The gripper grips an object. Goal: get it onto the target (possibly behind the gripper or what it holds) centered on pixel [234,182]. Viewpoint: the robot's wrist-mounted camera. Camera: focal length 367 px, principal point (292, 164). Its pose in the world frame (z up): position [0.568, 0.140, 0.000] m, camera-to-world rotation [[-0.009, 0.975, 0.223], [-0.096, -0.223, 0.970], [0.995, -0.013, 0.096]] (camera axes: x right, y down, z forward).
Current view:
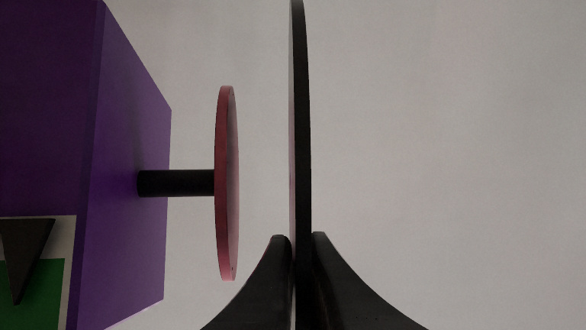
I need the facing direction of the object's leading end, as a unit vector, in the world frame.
[0.01, 0.07, -1.00]

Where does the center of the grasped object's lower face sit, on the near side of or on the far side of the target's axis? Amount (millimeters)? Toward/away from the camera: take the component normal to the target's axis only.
Hard to tell from this view: somewhere between 19.0 mm to the near side and 10.0 mm to the far side. I'd look again from closer, or from another side.

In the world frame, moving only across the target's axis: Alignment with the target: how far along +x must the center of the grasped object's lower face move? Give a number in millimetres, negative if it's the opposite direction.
+0.7

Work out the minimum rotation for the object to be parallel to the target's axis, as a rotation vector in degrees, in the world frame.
[-4, 1, 0]

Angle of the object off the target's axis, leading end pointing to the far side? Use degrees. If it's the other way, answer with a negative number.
+4

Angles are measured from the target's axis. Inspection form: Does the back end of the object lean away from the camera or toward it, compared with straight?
The back end leans 4° toward the camera.

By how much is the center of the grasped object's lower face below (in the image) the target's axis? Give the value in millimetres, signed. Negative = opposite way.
-0.7

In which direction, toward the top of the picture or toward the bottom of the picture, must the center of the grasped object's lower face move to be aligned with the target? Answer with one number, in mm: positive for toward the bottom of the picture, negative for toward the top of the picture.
+0.7

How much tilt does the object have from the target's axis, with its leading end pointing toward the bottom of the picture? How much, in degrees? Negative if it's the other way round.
0

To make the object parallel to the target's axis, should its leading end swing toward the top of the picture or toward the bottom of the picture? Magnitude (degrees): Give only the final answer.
0 degrees

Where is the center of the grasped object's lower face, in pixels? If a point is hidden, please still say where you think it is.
(290, 179)

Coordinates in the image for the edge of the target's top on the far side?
(239, 182)

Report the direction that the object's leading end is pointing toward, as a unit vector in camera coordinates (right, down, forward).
[-1.00, 0.01, -0.02]

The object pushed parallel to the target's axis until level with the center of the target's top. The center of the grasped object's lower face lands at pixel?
(234, 180)

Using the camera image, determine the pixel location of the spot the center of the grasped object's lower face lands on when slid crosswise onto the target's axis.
(290, 181)
